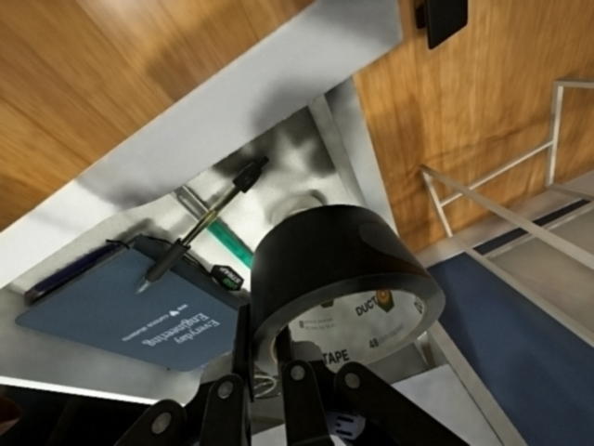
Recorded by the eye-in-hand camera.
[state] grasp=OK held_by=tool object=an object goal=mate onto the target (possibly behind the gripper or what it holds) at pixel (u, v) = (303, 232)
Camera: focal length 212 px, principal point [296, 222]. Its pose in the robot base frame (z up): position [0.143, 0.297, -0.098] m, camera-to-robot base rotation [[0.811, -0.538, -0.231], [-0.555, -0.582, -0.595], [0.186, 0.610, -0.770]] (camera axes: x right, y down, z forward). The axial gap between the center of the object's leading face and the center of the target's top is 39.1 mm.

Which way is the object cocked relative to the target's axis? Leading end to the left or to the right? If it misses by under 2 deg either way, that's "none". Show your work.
Leading end at [323, 263]
50 mm back along its center line: [350, 339]
If it were straight, that would be at [351, 338]
The difference has a component of 1.4 px to the left
At about 2.0 px/mm, that's 1.4 / 2.0 = 0.7 mm
Its rear end leans asin(0.7 / 50) = 1° that way, so its leading end points to the right
Answer: none
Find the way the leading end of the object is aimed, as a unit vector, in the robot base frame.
[0.01, 0.00, -1.00]
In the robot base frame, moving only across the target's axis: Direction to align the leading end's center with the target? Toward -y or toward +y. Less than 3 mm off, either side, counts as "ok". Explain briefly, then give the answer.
Move to the right ≈ -6.9 mm, along [0.95, -0.31, 0.00]
Move further from the camera ≈ 3.4 mm, along [-0.31, -0.95, 0.00]
y: -6.9 × -0.31 + 3.4 × -0.95 = -1.1 mm
Answer: ok
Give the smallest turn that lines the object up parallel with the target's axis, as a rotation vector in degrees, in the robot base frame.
[0, 1, 0]
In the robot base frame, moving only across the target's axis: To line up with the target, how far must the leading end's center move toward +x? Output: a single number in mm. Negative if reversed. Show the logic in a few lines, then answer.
Move to the right ≈ -6.9 mm, along [0.95, -0.31, 0.00]
Move further from the camera ≈ 3.4 mm, along [-0.31, -0.95, 0.00]
x: -6.9 × 0.95 + 3.4 × -0.31 = -7.6 mm
Answer: -7.6
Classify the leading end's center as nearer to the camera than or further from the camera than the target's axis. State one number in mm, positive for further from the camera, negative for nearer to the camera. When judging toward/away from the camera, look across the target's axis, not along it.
-3.4
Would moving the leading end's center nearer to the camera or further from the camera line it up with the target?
Further
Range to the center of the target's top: 17.8 cm
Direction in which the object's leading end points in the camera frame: [-0.17, -0.62, 0.77]
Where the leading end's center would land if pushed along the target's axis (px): [310, 227]
